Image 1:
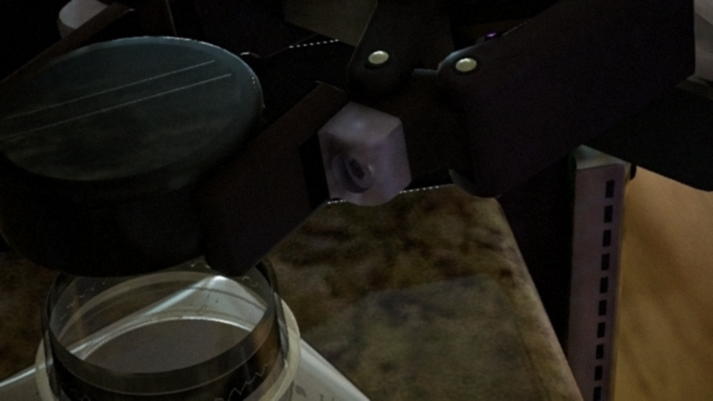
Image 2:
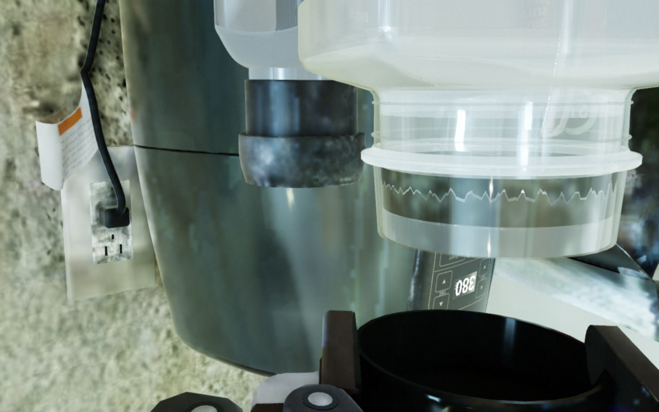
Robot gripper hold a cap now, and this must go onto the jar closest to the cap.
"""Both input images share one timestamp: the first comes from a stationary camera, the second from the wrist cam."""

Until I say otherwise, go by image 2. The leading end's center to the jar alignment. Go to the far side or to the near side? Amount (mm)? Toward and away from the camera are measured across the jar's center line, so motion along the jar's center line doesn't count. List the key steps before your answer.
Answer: Image 2: leading end at [478, 348], jar at [493, 232]
Image 1: leading end at [136, 191], jar at [159, 294]
Let g be the gap along the axis, d the offset away from image 2's camera, and s the offset to the right in image 2
s ≈ -2.4 mm
In image 2 it looks 25.1 mm out along the axis: 0.98 g - 0.19 d = 25.1
In image 1 it looks -1.2 mm across the axis (right is positive): -0.64 d + 0.77 s = -1.2
Solving: g = 25.4 mm, d = -1.0 mm
=> Far side, 1.0 mm

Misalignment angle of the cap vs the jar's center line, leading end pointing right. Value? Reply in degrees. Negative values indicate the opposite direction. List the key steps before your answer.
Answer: Leading end at [478, 348]
10 mm back along its center line: [473, 392]
If it were straight, that would be at [476, 392]
The difference has a component of 3.1 px left
At about 4.7 px/mm, that's 3.1 / 4.7 = 0.7 mm
Its back end leans asin(0.7 / 10) = 4° that way, so its leading end points right
=> 4
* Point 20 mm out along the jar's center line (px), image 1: [147, 218]
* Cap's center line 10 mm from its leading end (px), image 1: [127, 149]
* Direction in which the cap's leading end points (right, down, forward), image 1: [0.10, 0.80, 0.59]
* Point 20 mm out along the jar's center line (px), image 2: [490, 324]
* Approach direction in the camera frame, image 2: [0.00, -0.99, -0.16]
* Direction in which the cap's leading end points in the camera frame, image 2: [0.06, -0.98, -0.17]
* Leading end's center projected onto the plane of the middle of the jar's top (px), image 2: [481, 233]
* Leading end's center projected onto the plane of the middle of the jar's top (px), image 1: [152, 288]

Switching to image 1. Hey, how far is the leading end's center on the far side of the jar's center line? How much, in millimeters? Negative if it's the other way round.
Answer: 2.3

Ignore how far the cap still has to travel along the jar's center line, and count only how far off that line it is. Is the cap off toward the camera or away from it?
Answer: away
